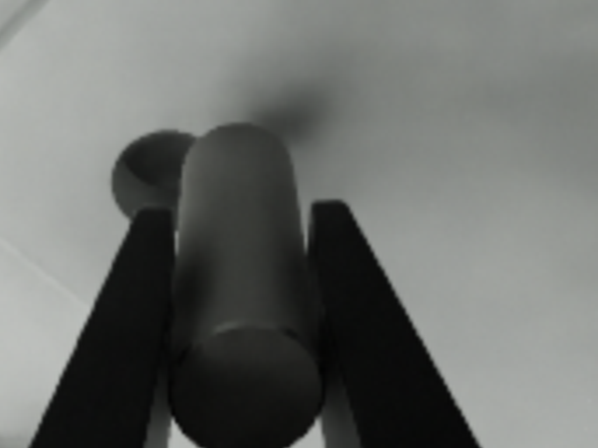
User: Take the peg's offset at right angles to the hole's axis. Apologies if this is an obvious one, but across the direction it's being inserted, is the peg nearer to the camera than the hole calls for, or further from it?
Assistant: nearer
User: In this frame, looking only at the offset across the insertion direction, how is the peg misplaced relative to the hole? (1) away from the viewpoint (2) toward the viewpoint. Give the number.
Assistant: 2
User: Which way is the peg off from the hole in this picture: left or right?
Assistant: right
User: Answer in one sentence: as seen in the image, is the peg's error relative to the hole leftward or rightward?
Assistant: Its error is rightward.
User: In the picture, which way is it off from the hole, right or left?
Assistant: right
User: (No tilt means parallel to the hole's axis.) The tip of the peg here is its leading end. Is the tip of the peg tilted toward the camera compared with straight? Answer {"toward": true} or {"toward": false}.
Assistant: {"toward": false}
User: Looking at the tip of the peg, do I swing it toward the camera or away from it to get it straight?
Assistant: Toward
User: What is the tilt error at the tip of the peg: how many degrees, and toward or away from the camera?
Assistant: 2° away from the camera
